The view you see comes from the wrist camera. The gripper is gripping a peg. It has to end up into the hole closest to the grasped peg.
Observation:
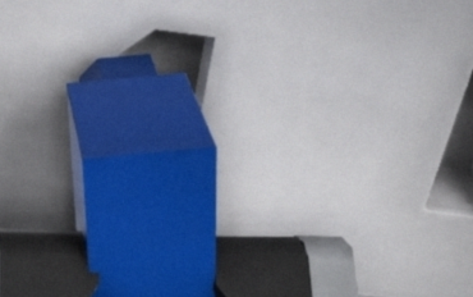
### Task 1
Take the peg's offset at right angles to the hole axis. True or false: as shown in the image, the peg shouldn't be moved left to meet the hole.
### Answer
True

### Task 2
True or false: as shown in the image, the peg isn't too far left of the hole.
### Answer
False

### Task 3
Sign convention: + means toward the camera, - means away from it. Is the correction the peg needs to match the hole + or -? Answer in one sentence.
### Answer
The correction is +.

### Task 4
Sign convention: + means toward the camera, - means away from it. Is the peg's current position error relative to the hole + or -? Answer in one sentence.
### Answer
The error is -.

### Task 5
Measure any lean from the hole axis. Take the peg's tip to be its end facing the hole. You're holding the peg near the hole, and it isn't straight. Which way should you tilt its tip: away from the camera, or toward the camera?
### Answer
toward

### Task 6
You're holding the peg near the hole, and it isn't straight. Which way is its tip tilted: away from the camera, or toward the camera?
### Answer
away

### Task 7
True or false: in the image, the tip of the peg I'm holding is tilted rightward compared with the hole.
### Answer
False

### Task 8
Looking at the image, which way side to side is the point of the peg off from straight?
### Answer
Left

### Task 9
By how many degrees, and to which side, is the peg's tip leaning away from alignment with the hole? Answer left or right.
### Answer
10.2 degrees, left
